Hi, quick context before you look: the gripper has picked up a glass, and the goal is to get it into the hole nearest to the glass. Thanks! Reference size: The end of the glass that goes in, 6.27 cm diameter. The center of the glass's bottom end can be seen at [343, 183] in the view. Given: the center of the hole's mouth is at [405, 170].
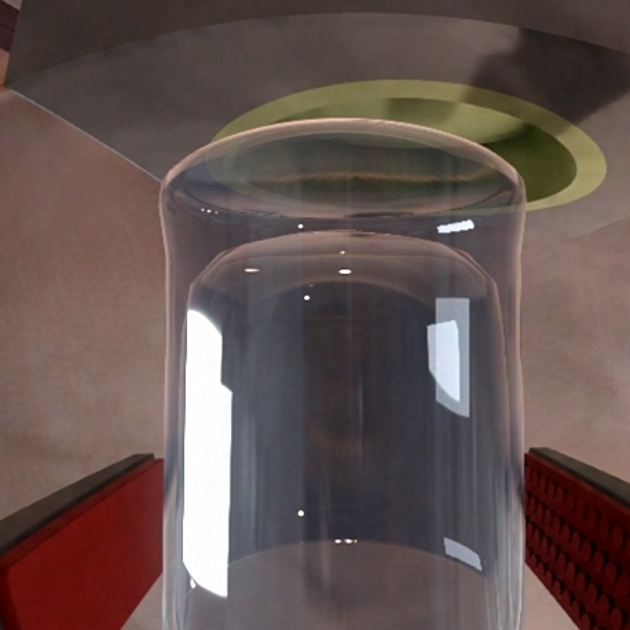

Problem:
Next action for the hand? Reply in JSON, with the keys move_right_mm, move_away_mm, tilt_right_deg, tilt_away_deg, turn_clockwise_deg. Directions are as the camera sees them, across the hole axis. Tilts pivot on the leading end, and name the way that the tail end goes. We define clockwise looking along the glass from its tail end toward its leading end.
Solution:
{"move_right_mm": 11.4, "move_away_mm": 7.2, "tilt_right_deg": 0, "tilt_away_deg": 0, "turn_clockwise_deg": 0}
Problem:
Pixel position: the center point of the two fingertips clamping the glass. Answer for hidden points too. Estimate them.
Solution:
[342, 493]
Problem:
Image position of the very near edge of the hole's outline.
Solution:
[418, 98]
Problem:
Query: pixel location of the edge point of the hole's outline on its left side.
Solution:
[239, 175]
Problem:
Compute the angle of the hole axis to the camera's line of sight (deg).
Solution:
71 deg
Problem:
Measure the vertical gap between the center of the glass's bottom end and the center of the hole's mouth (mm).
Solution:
5.3 mm
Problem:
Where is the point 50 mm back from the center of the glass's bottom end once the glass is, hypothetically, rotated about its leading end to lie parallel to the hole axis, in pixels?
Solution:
[341, 454]
